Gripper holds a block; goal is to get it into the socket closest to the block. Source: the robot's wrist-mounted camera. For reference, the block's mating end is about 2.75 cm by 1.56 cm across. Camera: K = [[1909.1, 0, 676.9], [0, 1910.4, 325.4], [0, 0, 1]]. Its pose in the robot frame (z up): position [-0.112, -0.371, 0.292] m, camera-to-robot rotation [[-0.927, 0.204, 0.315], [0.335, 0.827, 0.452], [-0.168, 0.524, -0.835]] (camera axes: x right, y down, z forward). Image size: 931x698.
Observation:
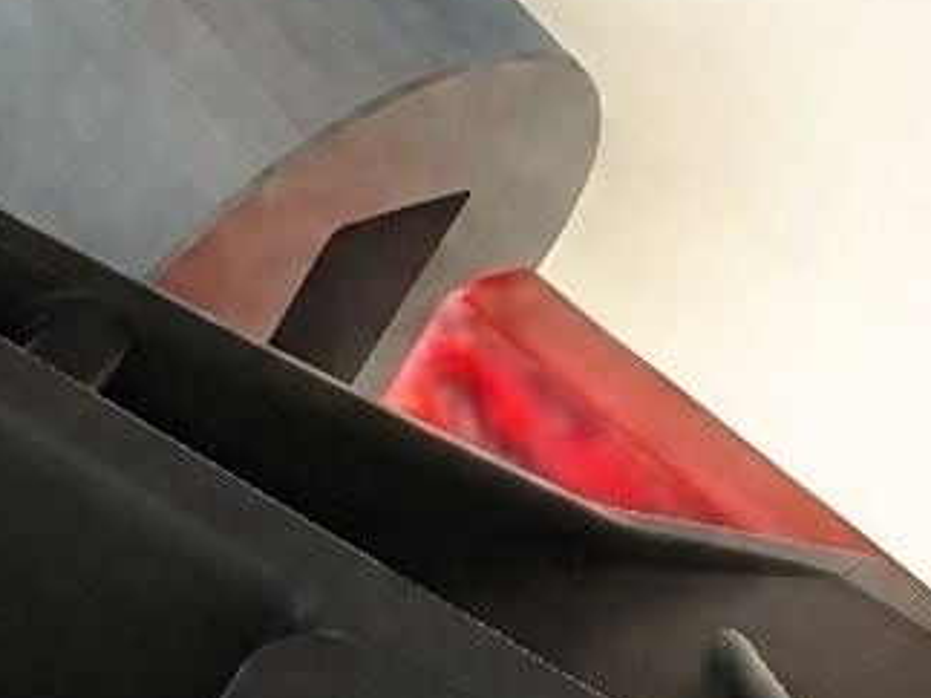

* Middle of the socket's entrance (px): (334, 328)
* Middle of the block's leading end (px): (403, 399)
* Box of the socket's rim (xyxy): [195, 186, 475, 467]
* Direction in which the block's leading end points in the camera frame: [-0.77, -0.61, 0.17]
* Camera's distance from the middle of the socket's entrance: 16.1 cm
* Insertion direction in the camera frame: [-0.67, -0.70, 0.25]
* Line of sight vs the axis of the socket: 69°
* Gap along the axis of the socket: 7.8 mm
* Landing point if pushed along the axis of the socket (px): (345, 333)
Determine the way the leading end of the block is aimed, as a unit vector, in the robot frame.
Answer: [0.64, -0.69, -0.33]
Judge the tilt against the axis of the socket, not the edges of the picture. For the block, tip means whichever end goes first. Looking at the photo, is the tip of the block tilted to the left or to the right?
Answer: To the left.
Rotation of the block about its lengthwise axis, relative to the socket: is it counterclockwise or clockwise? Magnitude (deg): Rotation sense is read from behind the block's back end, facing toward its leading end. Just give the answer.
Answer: Clockwise, 12°
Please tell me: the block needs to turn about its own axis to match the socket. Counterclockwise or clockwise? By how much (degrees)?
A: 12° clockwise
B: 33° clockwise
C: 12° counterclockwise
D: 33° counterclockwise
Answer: C
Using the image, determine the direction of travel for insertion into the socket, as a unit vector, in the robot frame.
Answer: [0.55, -0.69, -0.46]
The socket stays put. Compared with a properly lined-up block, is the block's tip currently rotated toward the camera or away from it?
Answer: The tip is rotated 4° toward the camera.
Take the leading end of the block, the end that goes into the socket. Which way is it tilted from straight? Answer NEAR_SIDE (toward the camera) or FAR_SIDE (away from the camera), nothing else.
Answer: NEAR_SIDE
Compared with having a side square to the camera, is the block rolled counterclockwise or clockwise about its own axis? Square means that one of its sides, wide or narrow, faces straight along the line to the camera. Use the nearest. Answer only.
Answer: Counterclockwise
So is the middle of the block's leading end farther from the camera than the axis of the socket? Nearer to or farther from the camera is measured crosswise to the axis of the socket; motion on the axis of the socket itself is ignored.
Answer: Yes
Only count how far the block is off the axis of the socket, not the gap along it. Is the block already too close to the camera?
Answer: No
